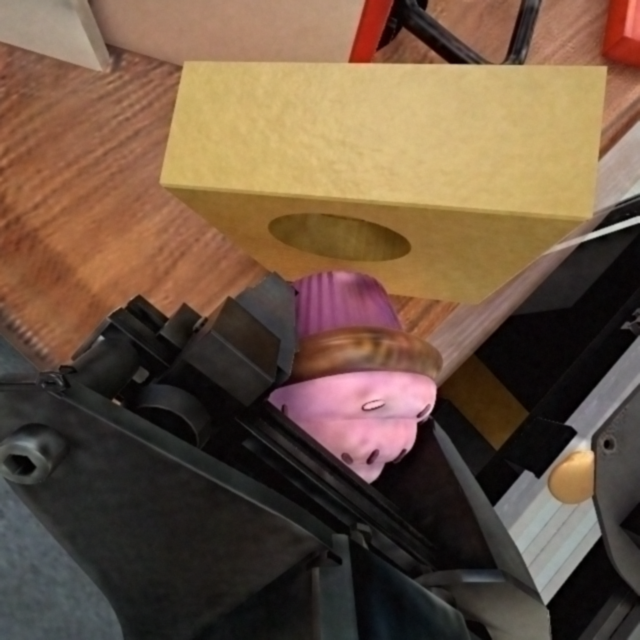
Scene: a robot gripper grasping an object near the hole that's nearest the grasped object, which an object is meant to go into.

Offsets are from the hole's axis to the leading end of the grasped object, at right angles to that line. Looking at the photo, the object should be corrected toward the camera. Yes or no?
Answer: Yes
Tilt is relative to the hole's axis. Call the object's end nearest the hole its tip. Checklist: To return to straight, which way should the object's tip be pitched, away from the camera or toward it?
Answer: The tip should be pitched 16.6° toward the camera.
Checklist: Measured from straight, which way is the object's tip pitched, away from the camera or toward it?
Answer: The tip is pitched 16.6° away from the camera.
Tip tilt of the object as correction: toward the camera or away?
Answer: As correction, the tip should be tilted 16.6° toward the camera.
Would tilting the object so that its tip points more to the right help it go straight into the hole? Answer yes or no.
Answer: yes
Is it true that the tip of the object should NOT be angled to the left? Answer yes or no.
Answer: yes
